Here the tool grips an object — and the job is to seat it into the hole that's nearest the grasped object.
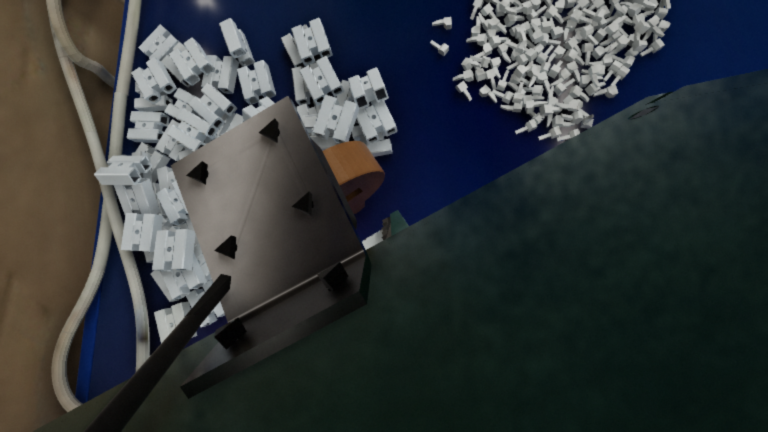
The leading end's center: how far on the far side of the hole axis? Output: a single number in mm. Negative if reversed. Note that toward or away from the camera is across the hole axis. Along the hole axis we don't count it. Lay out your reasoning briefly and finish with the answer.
Leading end at (371, 237), hole at (342, 202)
Gap along the axis ≈ 22.6 mm
Pushed straight in, it lands at (345, 196)
Its miss has a component of 3.1 px towards the camera
Scale that way ≈ 0.59 px/mm
Offset = 3.1 / 0.59 = 5.3 mm
Answer: -5.3
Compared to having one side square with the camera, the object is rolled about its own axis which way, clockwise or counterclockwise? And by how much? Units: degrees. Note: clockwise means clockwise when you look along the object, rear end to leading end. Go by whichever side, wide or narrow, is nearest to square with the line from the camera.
Counterclockwise, 9 degrees
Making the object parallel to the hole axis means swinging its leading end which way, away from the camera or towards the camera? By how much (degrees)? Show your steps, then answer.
If it were straight, the object would be seen about 81° from end-on
It's seen about 74° from end-on
Its rear end leans 81 - 74 = 7° towards the camera, so its leading end points away from the camera
Answer: Towards, 7 degrees
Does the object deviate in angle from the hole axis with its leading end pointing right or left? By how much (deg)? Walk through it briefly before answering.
Leading end at (371, 237)
10 mm back along its center line: (381, 257)
If it were straight, that would be at (383, 256)
The difference has a component of 2.2 px left
At about 2.27 px/mm, that's 2.2 / 2.27 = 1.0 mm
Its rear end leans asin(1.0 / 10) = 6° that way, so its leading end points right
Answer: Right, 6 degrees
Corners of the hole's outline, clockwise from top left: (320, 213), (359, 187), (363, 191), (326, 216)
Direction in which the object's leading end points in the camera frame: [-0.45, -0.84, 0.31]
